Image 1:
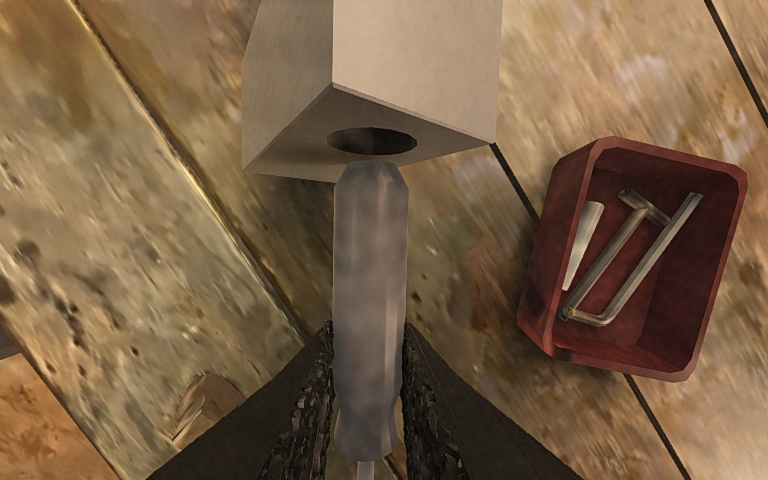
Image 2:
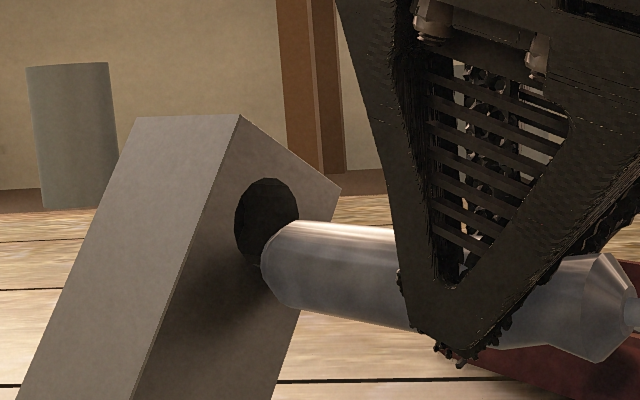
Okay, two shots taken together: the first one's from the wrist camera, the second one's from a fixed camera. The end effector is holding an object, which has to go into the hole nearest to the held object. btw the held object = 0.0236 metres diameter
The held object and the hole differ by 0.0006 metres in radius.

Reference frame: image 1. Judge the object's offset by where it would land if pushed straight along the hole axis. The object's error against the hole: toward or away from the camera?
Away
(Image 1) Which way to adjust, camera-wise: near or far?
Near.
